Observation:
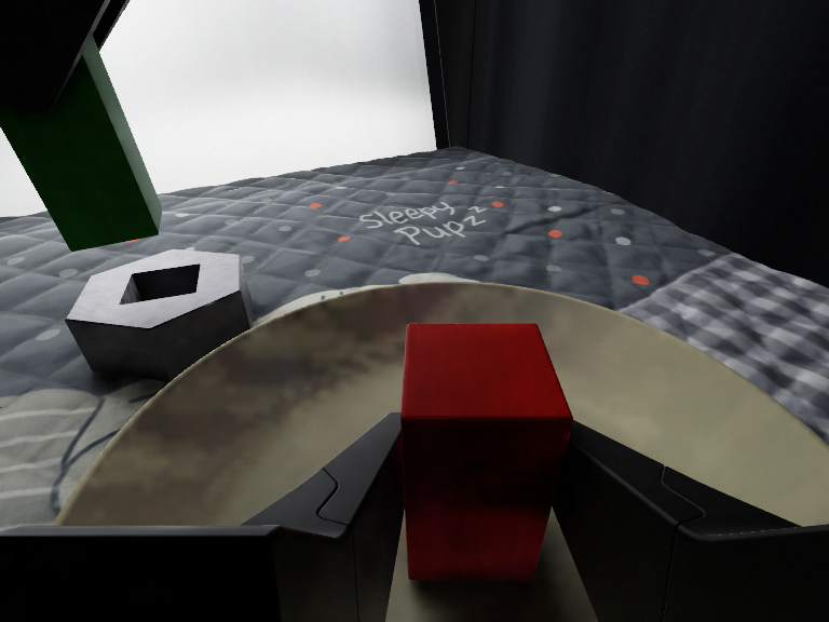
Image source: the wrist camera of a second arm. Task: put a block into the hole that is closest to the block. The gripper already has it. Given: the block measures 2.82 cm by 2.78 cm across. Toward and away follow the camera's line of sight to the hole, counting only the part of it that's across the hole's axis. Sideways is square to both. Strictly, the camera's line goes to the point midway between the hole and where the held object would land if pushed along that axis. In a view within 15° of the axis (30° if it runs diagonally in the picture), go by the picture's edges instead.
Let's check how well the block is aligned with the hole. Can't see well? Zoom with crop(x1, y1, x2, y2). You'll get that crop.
crop(0, 90, 370, 460)
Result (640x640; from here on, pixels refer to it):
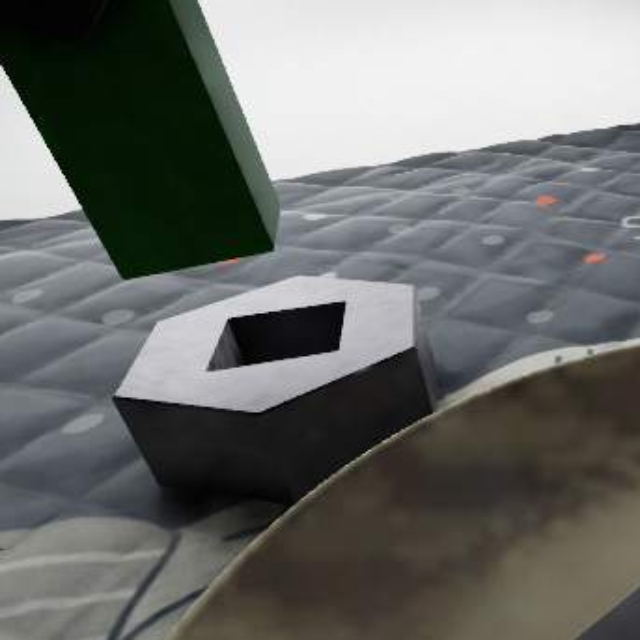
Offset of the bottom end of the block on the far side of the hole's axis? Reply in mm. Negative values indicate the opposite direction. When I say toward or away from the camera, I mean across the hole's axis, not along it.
-14
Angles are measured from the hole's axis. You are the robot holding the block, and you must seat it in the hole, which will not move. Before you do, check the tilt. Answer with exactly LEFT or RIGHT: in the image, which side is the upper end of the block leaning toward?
LEFT
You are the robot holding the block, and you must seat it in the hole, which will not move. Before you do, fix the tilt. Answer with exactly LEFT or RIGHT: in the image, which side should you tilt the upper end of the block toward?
RIGHT
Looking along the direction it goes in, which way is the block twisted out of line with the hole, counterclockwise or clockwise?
It's twisted 3.5° counterclockwise out of line.
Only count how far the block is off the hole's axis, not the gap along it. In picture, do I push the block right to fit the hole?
Yes
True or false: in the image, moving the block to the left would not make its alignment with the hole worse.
False
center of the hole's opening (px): (281, 333)
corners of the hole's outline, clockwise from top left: (228, 317), (346, 300), (338, 350), (204, 372)
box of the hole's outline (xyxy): [204, 300, 346, 372]
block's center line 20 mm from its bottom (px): (166, 151)
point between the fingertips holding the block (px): (73, 23)
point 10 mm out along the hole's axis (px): (268, 299)
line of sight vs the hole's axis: 65.1 deg
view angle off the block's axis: 71.4 deg
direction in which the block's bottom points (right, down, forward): [0.05, 0.82, 0.58]
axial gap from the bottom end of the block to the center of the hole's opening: 32 mm
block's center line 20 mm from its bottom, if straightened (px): (172, 150)
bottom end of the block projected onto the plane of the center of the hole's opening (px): (259, 364)
